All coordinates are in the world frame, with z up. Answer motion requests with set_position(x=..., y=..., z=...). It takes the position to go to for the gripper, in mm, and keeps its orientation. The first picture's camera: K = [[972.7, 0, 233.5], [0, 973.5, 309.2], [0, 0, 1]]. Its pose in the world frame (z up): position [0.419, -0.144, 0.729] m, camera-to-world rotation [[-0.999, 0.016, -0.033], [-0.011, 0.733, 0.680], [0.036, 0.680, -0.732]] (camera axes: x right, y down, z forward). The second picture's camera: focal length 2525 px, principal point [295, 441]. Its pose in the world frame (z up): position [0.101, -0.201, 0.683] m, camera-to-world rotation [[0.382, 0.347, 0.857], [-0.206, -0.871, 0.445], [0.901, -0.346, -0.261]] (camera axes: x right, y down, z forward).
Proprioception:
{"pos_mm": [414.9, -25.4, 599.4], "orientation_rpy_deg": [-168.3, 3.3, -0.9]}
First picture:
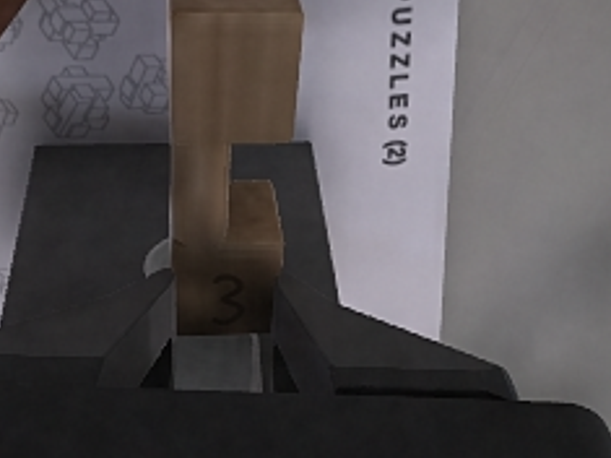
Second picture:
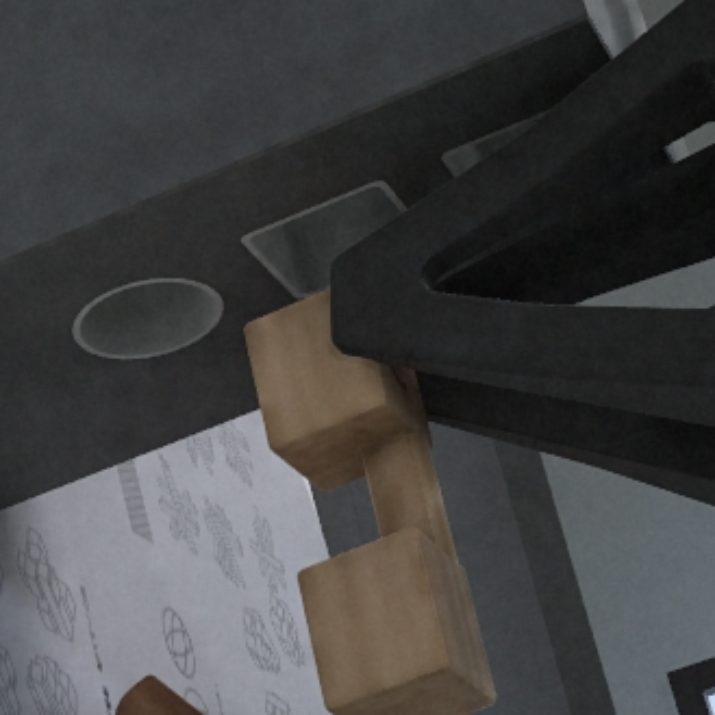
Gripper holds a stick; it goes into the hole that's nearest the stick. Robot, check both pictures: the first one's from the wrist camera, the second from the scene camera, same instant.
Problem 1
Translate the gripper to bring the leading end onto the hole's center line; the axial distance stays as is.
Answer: set_position(x=419.1, y=-25.4, z=603.7)

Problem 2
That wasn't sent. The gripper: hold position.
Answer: set_position(x=414.9, y=-25.4, z=599.4)
